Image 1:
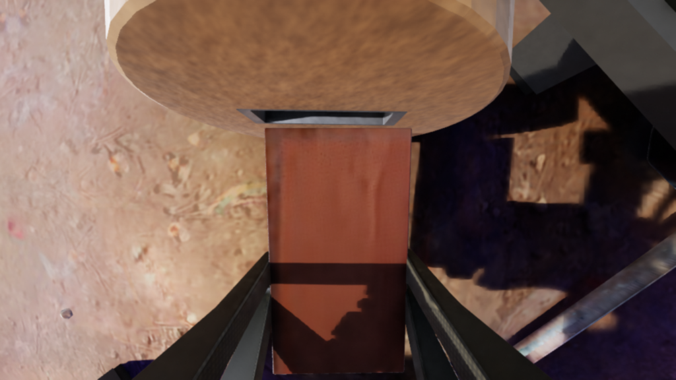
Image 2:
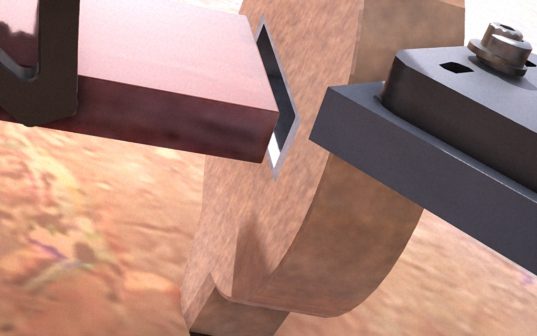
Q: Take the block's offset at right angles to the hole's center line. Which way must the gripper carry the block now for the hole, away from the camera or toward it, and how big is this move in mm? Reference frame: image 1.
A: Away from the camera, 4 mm.
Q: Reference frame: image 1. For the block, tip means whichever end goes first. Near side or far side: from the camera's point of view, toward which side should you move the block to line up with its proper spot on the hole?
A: Far side
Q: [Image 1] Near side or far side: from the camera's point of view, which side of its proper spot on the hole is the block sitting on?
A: Near side
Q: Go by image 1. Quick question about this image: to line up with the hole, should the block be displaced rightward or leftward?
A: It should be displaced leftward.
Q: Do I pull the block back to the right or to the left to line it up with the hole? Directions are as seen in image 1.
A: left
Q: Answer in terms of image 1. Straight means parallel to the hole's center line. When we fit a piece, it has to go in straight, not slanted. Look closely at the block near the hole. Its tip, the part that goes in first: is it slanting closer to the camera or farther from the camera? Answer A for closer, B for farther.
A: A
